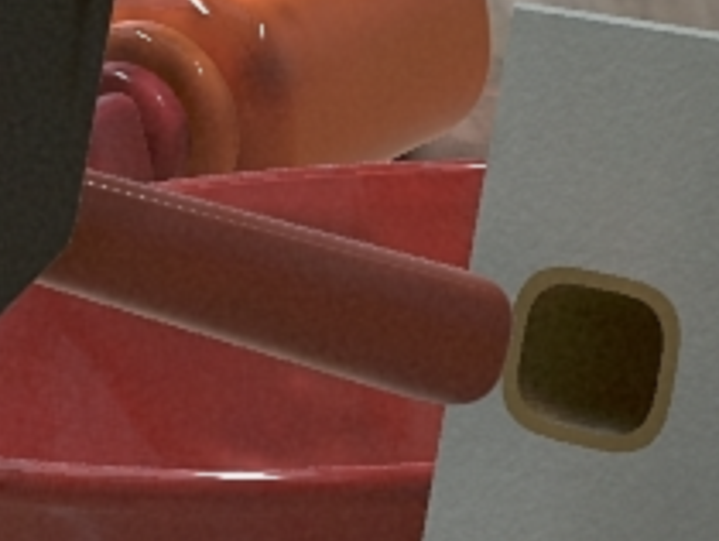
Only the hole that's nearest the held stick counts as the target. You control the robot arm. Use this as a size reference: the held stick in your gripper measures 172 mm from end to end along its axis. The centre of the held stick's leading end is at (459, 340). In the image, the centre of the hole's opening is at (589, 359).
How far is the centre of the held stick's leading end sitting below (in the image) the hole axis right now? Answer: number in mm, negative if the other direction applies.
-0.1
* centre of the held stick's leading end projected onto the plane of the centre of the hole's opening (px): (579, 356)
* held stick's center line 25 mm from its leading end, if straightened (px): (264, 315)
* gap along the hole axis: 15.9 mm
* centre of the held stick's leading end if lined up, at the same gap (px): (470, 343)
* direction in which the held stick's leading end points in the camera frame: [0.74, 0.20, 0.65]

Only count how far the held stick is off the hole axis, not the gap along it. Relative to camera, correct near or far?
Near

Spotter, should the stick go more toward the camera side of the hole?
Yes
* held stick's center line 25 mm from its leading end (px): (272, 289)
